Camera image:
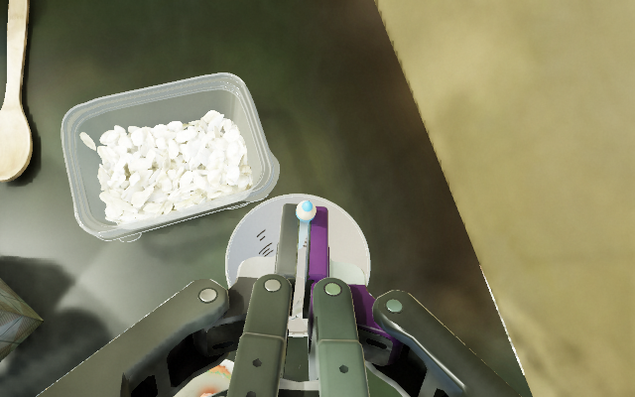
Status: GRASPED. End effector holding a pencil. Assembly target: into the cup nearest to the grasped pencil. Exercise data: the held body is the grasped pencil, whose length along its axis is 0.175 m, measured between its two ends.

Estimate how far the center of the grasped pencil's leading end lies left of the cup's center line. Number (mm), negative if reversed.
0.8
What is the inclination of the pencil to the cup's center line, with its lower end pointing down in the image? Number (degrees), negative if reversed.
-12
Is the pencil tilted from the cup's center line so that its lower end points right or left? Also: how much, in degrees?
1° right
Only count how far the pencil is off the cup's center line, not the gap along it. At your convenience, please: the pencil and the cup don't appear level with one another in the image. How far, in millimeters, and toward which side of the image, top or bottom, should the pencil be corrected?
Toward the bottom, 9.7 mm
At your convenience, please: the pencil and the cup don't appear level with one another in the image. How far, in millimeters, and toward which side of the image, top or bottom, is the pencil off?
Toward the top, 9.7 mm
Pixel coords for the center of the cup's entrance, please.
[298, 261]
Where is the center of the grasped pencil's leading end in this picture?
[297, 244]
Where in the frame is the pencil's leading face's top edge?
[298, 239]
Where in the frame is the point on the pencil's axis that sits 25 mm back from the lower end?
[298, 241]
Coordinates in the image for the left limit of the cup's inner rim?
[227, 260]
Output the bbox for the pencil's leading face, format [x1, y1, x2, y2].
[292, 239, 303, 249]
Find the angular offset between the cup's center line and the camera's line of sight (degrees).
14
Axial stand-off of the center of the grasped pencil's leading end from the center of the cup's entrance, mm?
Can't tell exactly from nearly end-on: about 0 to 19 mm. A side view would help.
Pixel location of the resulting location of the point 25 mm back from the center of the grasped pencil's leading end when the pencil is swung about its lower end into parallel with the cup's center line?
[299, 233]
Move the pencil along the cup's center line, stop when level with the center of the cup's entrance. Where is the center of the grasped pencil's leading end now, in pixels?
[297, 247]
